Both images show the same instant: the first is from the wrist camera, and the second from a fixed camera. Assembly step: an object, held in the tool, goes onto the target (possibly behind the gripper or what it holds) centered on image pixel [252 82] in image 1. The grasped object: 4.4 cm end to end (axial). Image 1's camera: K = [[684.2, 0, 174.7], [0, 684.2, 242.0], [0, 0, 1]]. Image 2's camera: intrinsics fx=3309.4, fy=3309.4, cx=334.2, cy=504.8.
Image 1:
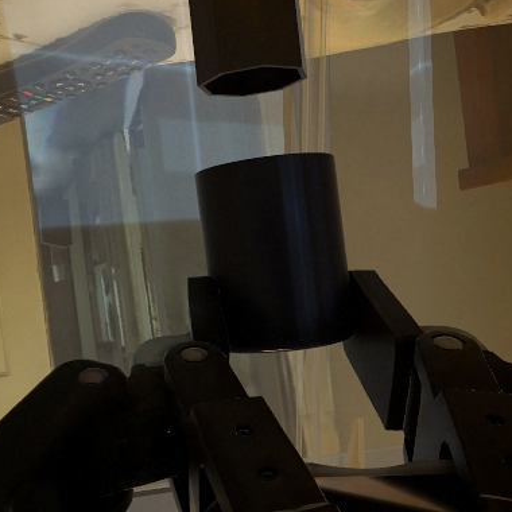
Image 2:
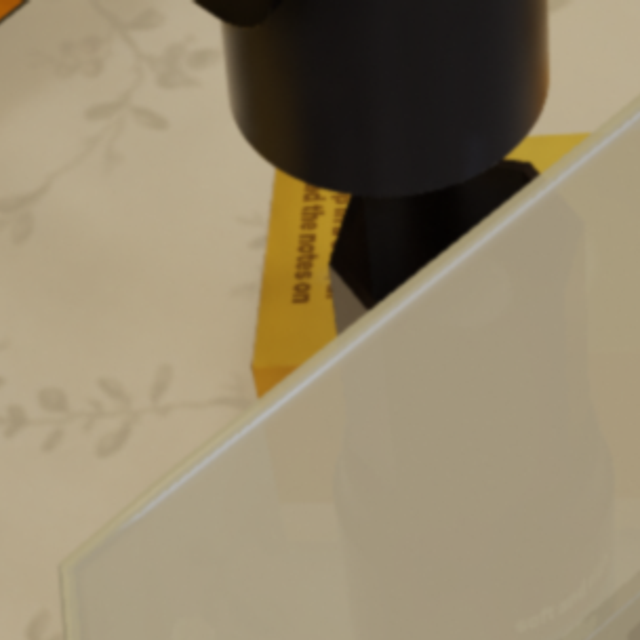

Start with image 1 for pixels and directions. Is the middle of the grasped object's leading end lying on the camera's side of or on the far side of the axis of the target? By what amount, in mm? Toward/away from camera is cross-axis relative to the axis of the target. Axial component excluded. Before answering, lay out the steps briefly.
Image 1: leading end at (263, 166), target at (252, 82)
Image 2: leading end at (388, 80), target at (455, 241)
Let g be the gap along the axis, d the offset away from image 1's camera, and s the offset to the right in image 1
s ≈ 0.3 mm
In image 1 it looks 20.5 mm out along the axis: 0.97 g + 0.26 d = 20.5
In image 2 it looks -6.0 mm across the axis (right is positive): 0.91 d + 0.42 s = -6.0
Solving: g = 22.9 mm, d = -6.7 mm
Final answer: camera's side, 6.7 mm

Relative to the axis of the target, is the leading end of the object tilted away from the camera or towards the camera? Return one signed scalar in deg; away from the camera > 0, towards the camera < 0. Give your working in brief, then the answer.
If it were straight, the object would be seen about 82° from end-on
It's seen about 83° from end-on
Its back end leans 83 - 82 = 1° away from the camera, so its leading end points towards the camera
Final answer: -1

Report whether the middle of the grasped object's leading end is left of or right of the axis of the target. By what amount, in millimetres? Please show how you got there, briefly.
Leading end at (263, 166), target at (252, 82)
Gap along the axis ≈ 23.0 mm
Pushed straight on, it lands at (253, 75)
Its miss has a component of 1.2 px right
Scale that way ≈ 3.97 px/mm
Offset = 1.2 / 3.97 = 0.3 mm
Final answer: right, 0.3 mm

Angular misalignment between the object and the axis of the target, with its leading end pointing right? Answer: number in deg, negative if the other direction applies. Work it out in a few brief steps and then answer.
Leading end at (263, 166)
30 mm back along its center line: (278, 286)
If it were straight, that would be at (276, 287)
The difference has a component of 1.9 px right
At about 4.1 px/mm, that's 1.9 / 4.1 = 0.5 mm
Its back end leans asin(0.5 / 30) = 1° that way, so its leading end points left
Final answer: -1
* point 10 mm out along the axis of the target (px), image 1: (257, 120)
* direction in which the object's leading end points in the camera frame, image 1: [-0.12, -0.99, 0.03]
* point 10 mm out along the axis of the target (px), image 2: (451, 180)
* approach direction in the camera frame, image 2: [0.07, 0.61, 0.79]
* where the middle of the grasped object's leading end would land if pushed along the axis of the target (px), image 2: (400, 225)
